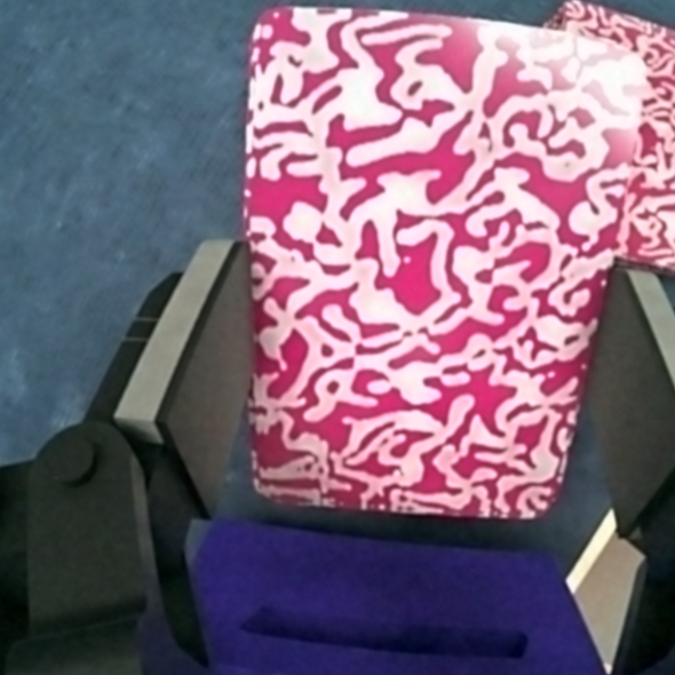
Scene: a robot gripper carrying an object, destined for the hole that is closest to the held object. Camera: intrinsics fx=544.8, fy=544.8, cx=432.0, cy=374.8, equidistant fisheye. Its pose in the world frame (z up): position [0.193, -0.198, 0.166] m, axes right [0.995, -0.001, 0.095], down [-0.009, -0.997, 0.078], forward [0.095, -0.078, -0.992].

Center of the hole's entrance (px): (388, 636)
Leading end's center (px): (408, 507)
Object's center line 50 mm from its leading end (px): (429, 262)
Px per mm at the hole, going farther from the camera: 3.0
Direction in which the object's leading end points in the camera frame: [-0.08, 0.89, 0.45]

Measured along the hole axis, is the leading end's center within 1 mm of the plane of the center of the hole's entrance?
No
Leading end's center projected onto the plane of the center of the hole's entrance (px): (389, 623)

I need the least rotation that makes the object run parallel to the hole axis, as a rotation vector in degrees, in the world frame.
[-10, 3, -5]

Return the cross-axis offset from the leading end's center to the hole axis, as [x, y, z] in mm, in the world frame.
[-0.4, -0.9, 4.4]

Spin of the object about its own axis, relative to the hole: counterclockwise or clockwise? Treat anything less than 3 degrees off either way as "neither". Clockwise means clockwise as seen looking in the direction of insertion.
neither

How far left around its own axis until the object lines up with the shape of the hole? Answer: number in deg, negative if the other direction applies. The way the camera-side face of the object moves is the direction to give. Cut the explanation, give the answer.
0

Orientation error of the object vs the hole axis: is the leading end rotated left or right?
Right

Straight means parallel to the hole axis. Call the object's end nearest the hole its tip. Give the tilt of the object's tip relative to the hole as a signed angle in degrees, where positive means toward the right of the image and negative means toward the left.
+4°

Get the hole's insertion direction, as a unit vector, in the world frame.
[-0.14, -0.97, -0.21]

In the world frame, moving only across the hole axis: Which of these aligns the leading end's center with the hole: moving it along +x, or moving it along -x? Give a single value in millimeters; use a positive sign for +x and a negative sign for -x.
-0.4

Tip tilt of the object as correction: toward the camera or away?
As correction, the tip should be tilted 11° toward the camera.

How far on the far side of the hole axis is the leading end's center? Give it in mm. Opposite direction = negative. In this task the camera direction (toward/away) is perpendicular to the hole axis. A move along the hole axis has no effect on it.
4.5

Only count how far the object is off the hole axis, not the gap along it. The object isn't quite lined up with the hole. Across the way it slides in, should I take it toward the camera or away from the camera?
toward

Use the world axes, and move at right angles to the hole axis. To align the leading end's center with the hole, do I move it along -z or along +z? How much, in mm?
+z, 4.4 mm
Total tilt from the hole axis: 12 degrees
